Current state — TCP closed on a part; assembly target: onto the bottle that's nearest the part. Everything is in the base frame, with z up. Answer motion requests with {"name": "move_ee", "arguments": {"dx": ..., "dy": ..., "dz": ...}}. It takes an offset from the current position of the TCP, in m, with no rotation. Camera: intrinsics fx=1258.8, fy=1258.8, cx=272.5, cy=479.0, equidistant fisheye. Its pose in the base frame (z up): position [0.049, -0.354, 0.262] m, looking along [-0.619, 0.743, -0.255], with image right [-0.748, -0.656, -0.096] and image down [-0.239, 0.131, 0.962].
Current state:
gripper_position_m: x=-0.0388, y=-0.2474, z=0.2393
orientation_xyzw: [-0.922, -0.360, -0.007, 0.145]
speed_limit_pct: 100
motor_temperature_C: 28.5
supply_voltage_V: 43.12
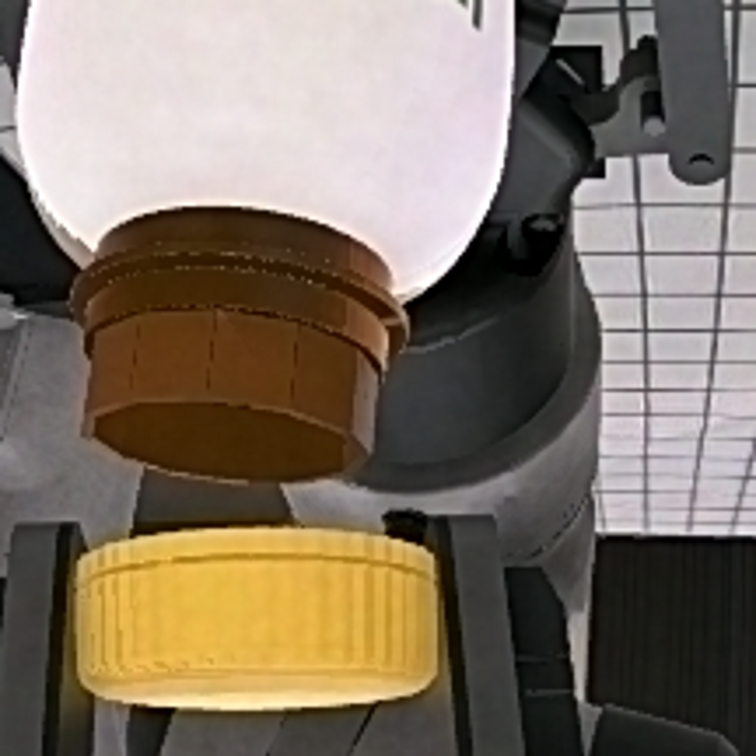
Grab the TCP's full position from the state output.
x=-0.0388, y=-0.2474, z=0.2393

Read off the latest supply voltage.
43.12 V

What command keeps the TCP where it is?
{"name": "move_ee", "arguments": {"dx": 0.0000, "dy": 0.0000, "dz": 0.0000}}
